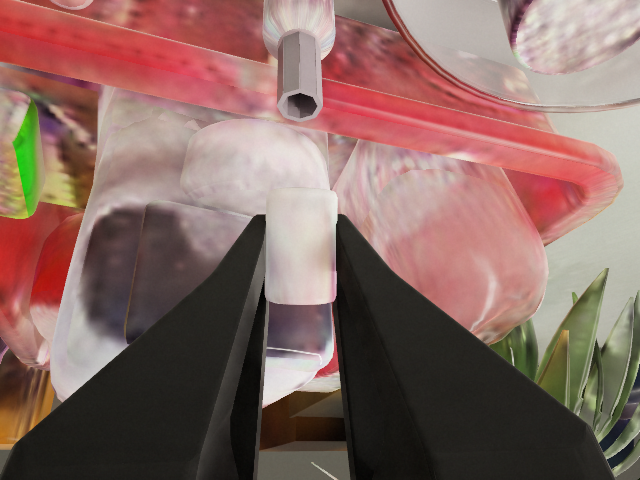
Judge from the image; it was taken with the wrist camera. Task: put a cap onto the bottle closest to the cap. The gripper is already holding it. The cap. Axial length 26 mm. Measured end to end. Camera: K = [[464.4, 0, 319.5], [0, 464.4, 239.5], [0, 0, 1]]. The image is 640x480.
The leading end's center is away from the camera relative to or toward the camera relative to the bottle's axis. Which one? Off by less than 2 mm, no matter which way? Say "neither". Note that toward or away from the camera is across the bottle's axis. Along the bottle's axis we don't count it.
toward
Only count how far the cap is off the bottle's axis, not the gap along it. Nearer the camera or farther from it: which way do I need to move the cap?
Farther from it.
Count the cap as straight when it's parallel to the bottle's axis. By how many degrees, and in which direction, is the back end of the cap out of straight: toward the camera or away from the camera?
26.6°, away from the camera
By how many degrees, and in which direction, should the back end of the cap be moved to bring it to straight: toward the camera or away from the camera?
26.6°, toward the camera
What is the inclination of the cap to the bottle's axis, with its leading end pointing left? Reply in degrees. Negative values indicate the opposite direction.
-1.6
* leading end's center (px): (302, 191)
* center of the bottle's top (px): (299, 106)
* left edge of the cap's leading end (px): (266, 190)
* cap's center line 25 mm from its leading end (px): (300, 297)
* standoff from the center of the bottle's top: 32 mm
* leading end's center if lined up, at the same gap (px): (301, 203)
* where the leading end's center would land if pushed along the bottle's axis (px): (300, 92)
